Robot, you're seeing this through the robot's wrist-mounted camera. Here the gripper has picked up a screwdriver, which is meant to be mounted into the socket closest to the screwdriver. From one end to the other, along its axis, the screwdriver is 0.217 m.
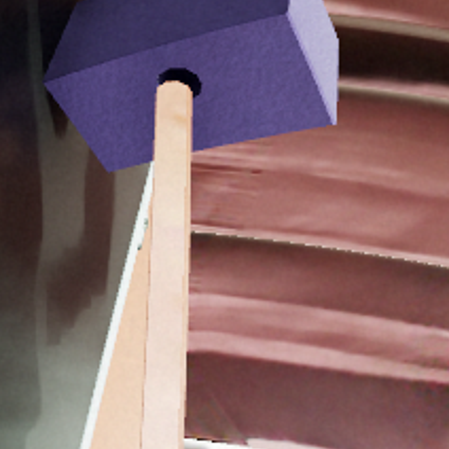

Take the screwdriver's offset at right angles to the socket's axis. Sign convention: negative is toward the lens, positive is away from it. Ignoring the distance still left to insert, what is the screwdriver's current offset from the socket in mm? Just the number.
-3.5

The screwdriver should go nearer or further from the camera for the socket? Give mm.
Further, 3.5 mm.

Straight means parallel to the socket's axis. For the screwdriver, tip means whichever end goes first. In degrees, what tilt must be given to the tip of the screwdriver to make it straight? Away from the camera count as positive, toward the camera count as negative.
+7°

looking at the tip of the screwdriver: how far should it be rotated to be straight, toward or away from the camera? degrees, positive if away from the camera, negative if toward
+7°

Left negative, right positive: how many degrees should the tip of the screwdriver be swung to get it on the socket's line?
10°
